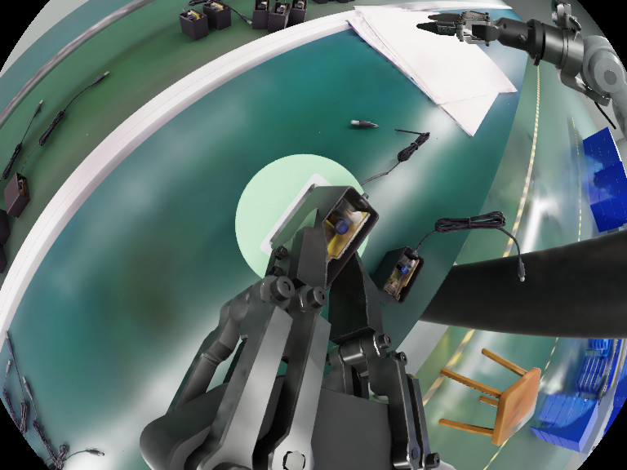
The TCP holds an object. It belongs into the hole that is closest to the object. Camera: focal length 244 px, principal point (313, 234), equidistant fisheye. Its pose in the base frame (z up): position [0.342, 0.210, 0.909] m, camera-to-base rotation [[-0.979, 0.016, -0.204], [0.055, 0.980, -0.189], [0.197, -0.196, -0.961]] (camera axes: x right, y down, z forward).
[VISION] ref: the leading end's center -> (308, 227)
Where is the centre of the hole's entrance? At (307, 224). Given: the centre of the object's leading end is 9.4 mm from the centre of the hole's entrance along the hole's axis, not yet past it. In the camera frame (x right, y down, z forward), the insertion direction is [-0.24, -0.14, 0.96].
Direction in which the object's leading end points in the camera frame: [-0.40, -0.17, 0.90]
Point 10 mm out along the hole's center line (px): (310, 226)
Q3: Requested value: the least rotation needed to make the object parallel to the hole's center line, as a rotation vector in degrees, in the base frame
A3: [2, 9, -3]
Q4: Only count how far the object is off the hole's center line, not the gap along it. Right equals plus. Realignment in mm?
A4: 1 mm
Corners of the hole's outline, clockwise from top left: (313, 181), (344, 207), (300, 266), (267, 243)
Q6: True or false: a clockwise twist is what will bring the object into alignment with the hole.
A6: False
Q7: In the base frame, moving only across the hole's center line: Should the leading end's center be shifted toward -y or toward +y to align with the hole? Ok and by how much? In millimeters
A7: -y, 1 mm
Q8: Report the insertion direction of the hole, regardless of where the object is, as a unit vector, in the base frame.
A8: [0.04, -0.33, -0.94]
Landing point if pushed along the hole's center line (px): (305, 226)
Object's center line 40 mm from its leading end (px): (339, 239)
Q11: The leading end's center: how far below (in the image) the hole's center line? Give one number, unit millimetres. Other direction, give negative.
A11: 1
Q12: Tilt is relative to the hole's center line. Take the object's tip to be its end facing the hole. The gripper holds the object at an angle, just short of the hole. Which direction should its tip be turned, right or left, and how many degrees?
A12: Right, 9 degrees
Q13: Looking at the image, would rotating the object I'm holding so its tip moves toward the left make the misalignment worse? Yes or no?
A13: Yes
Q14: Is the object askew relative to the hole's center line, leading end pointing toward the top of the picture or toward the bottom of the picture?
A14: Up
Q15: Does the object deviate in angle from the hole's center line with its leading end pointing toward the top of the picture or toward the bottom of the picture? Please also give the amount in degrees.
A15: Up, 2°
